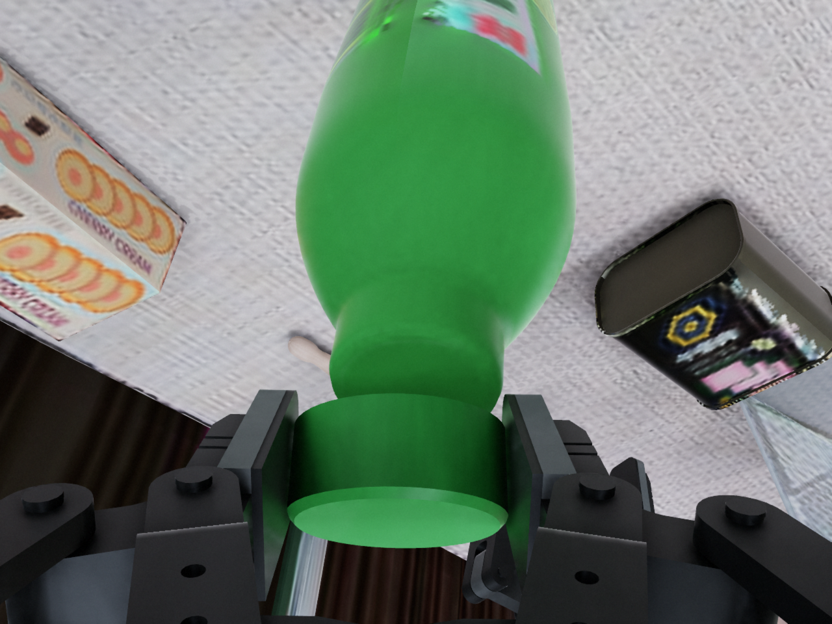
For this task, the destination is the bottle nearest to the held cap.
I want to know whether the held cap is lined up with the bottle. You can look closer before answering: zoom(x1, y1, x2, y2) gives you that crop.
zoom(240, 264, 600, 624)
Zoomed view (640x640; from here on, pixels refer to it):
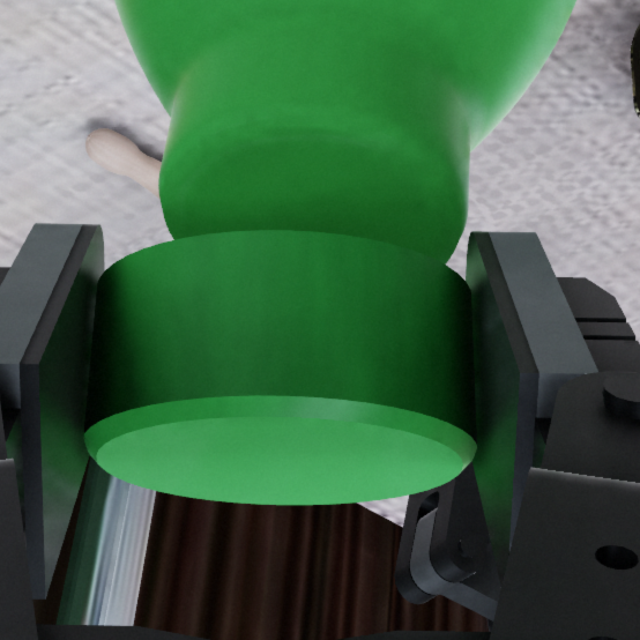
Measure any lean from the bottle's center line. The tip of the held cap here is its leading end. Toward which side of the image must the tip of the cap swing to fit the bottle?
Right
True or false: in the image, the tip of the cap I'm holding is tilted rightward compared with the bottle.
False
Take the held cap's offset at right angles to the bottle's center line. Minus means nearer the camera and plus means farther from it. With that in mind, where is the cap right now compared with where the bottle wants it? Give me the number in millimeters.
+4.2 mm
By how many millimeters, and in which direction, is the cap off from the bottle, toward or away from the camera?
4.2 mm away from the camera
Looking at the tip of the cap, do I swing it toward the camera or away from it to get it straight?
Away
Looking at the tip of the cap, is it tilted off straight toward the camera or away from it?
Toward
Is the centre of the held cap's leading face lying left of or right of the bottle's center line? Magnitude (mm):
Left, 1.7 mm
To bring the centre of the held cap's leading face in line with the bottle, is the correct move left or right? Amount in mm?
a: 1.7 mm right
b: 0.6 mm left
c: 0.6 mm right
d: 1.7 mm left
a
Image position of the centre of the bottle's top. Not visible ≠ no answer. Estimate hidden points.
[310, 221]
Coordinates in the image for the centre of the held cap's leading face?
[284, 301]
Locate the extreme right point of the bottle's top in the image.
[463, 239]
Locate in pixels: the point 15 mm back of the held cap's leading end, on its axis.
[280, 441]
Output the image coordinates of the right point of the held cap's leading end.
[470, 307]
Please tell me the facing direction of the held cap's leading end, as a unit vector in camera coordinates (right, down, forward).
[0.02, -0.88, 0.47]
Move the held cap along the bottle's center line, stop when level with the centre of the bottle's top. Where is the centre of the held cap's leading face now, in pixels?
[291, 242]
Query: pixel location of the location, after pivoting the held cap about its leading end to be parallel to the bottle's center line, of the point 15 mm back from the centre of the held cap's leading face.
[268, 426]
